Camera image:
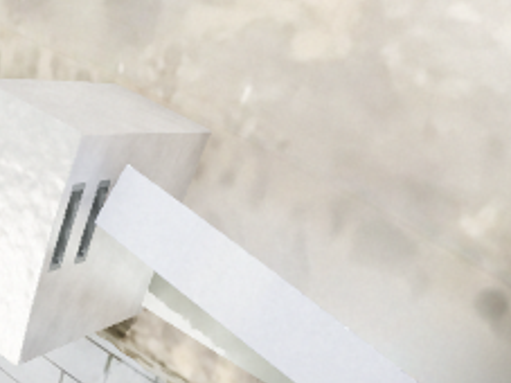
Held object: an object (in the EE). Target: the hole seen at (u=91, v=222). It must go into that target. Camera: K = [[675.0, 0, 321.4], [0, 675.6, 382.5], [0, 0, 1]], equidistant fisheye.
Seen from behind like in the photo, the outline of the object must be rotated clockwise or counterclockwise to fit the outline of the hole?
counterclockwise
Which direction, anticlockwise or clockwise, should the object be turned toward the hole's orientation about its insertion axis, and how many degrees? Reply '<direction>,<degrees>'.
anticlockwise,11.7
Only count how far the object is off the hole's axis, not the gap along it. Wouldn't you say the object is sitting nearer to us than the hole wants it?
Yes
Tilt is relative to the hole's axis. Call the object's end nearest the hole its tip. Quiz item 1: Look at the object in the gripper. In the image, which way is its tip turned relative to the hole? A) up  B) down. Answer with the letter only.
A
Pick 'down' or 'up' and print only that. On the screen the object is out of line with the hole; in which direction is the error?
up
